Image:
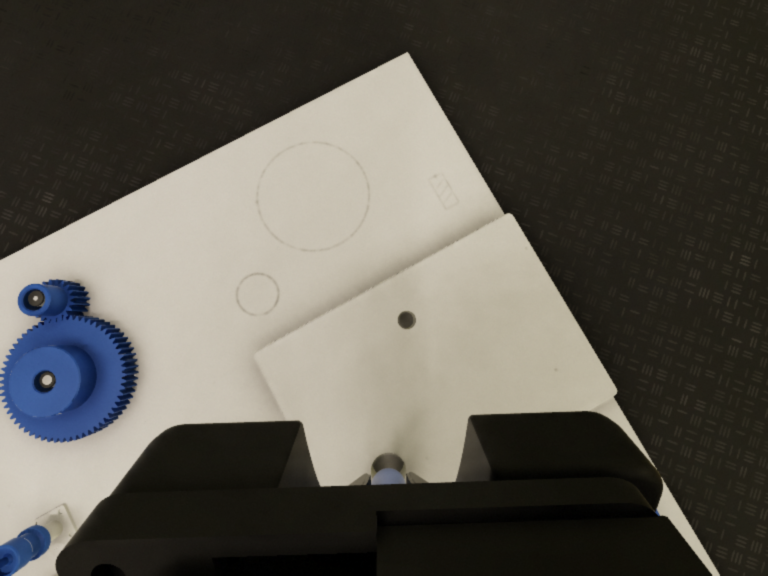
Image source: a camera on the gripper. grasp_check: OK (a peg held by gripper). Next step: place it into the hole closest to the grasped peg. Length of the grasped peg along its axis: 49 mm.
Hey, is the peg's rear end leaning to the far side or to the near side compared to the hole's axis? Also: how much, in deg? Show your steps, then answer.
Leading end at (388, 487)
10 mm back along its center line: (388, 491)
If it were straight, that would be at (389, 497)
The difference has a component of 6.1 px to the near side
At about 2.44 px/mm, that's 6.1 / 2.44 = 2.5 mm
Its rear end leans asin(2.5 / 10) = 14° that way, so its leading end points to the far side
Final answer: 14° to the near side
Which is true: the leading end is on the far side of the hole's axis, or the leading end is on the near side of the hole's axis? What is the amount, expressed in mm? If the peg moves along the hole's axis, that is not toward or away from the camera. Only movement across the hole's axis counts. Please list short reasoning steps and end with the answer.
Leading end at (388, 487), hole at (388, 471)
Gap along the axis ≈ 9.0 mm
Pushed straight in, it lands at (388, 478)
Its miss has a component of 7.6 px to the far side
Scale that way ≈ 2.16 px/mm
Offset = 7.6 / 2.16 = 3.5 mm
Final answer: 3.5 mm to the far side
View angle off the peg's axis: 9°
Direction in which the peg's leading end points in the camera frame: [0.01, 0.34, 0.94]
